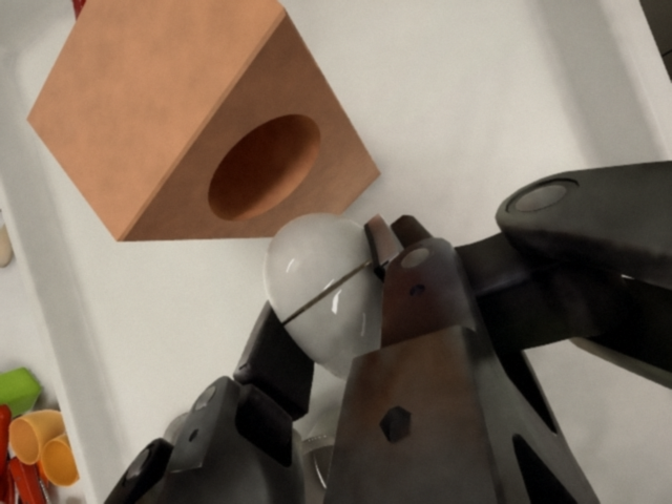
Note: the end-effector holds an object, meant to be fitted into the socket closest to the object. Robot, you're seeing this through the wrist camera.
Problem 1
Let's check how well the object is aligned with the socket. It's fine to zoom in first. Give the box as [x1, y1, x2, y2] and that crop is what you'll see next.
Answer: [30, 80, 440, 490]
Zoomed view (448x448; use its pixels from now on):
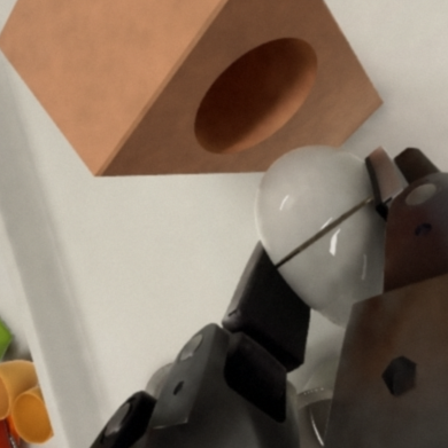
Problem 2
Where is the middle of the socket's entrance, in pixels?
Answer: (262, 103)
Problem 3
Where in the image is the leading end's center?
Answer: (282, 157)
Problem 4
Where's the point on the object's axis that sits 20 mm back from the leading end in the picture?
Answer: (321, 210)
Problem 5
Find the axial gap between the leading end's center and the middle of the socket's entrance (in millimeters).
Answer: 12
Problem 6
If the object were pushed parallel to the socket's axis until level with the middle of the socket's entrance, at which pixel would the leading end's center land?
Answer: (258, 129)
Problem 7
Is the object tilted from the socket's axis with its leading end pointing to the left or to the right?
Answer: Right
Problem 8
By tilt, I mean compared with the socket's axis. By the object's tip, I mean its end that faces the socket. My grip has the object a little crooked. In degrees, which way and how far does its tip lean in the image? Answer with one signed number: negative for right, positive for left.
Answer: -6°
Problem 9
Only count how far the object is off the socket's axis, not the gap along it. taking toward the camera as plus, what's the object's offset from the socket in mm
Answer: -10 mm
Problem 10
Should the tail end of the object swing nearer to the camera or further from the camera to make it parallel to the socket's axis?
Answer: Nearer
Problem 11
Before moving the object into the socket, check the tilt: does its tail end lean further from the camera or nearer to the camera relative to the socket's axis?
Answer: Further
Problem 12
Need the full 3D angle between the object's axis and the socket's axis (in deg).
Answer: 6
